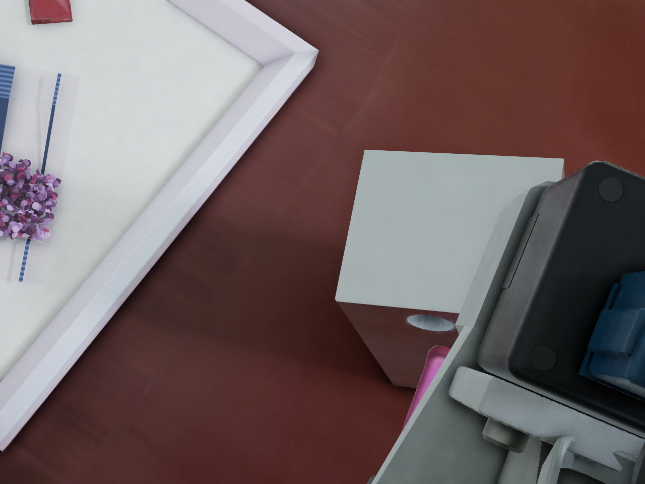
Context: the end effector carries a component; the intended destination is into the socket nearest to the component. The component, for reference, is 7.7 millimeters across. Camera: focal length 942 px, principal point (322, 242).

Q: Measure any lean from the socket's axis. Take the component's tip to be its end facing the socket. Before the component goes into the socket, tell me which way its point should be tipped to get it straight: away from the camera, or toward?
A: Toward

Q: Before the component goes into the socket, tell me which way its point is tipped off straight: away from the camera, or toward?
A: Away

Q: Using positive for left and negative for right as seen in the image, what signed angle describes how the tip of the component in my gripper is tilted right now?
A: -9.8°

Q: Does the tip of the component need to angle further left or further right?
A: Further left

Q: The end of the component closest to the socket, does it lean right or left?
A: It leans right.

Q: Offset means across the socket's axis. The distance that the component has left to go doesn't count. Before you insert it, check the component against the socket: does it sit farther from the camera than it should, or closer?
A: Farther

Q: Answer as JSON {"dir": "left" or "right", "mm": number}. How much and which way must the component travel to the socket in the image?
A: {"dir": "left", "mm": 4.9}
